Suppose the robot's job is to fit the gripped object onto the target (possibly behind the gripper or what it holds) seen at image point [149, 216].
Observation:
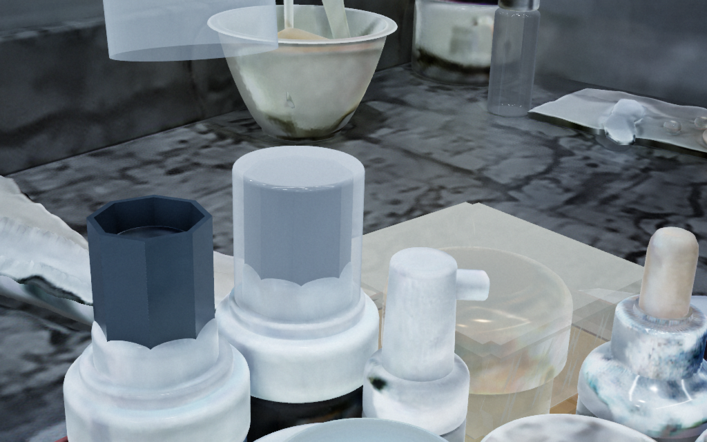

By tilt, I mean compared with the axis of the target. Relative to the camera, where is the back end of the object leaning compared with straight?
Away from the camera
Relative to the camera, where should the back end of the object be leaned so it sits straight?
Toward the camera
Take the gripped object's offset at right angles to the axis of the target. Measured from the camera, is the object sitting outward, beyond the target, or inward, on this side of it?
Inward
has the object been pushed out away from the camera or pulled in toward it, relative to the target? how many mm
pulled in toward the camera, 11.0 mm
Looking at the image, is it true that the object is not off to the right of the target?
No
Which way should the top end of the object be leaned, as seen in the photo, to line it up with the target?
Right
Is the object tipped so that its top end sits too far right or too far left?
left
